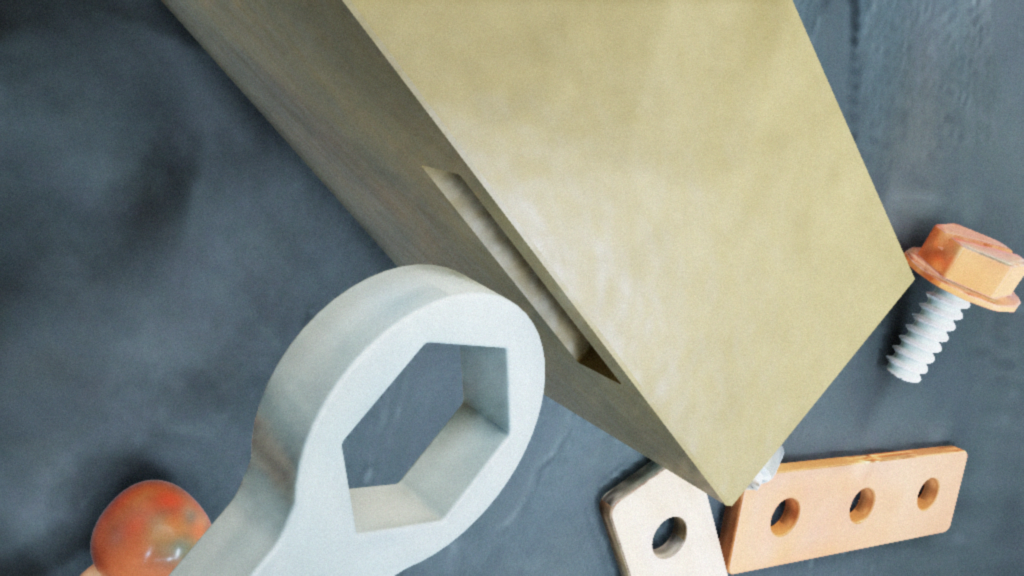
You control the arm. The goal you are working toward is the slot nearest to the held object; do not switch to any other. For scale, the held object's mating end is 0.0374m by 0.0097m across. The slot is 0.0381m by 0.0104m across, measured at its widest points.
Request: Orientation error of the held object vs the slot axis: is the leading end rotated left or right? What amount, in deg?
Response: Left, 5 degrees

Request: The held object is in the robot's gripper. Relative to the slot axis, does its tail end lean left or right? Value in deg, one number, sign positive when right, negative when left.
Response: 5

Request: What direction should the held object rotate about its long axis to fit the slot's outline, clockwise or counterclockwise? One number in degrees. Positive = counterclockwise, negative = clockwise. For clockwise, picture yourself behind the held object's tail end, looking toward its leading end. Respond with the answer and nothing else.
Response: 18

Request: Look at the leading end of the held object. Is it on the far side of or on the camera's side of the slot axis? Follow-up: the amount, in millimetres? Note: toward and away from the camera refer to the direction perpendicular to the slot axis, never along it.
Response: Far side, 0.5 mm

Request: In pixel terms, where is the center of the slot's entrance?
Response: [526, 280]

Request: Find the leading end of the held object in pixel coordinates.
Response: [504, 303]

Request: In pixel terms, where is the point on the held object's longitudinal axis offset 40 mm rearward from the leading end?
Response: [293, 566]

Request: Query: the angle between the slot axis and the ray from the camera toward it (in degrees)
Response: 76 degrees

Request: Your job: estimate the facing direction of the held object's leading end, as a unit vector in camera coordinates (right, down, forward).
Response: [0.61, -0.76, 0.22]

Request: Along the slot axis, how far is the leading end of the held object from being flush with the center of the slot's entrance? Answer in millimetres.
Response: 4.0 mm

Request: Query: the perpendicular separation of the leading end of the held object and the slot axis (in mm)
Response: 0.5 mm
